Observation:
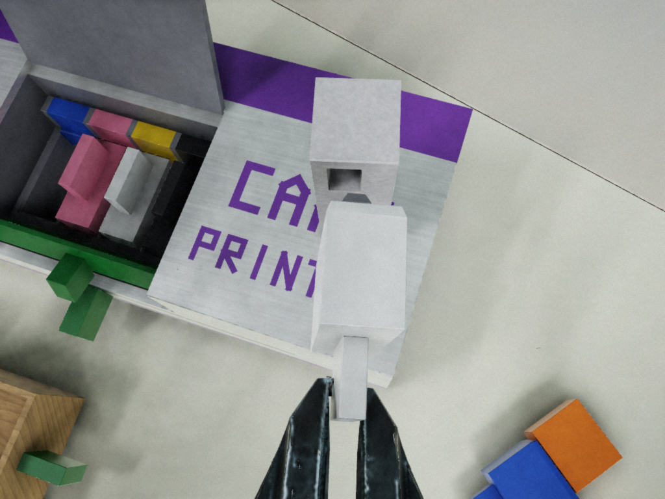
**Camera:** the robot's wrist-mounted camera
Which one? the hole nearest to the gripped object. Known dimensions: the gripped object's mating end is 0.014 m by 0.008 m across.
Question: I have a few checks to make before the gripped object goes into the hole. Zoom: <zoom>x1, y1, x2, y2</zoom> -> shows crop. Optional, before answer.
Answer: <zoom>200, 60, 530, 390</zoom>
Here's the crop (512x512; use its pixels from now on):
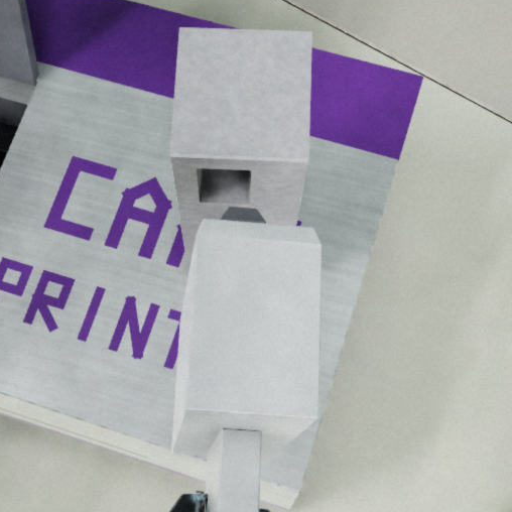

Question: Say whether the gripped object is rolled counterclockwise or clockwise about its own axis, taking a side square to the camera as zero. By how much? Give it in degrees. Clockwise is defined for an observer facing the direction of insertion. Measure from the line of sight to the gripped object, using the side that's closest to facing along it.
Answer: clockwise, 6°

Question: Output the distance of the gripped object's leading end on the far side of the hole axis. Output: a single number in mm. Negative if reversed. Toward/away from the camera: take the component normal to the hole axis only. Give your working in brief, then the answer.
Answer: Leading end at [239, 218], hole at [224, 187]
Gap along the axis ≈ 9.9 mm
Pushed straight in, it lands at [241, 168]
Its miss has a component of 19.6 px to the near side
Scale that way ≈ 2.2 px/mm
Offset = 19.6 / 2.2 = 8.9 mm
Answer: -8.9

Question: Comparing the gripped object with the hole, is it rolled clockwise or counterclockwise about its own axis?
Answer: clockwise

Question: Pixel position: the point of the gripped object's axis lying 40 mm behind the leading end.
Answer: [228, 441]

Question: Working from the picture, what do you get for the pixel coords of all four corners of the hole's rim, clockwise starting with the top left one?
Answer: [196, 168], [251, 170], [249, 204], [199, 202]

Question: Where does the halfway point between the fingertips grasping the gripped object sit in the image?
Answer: [227, 511]

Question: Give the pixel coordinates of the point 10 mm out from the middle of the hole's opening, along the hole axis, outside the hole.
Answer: [221, 235]

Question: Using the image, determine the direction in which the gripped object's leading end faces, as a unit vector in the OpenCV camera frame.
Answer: [0.06, -0.95, 0.31]

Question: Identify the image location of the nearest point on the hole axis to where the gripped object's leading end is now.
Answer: [221, 235]

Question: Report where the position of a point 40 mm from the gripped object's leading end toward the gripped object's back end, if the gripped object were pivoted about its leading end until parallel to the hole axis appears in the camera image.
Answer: [228, 441]

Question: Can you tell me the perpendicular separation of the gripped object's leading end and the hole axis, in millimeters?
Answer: 9.4 mm

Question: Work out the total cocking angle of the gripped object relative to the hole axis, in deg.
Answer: 1°
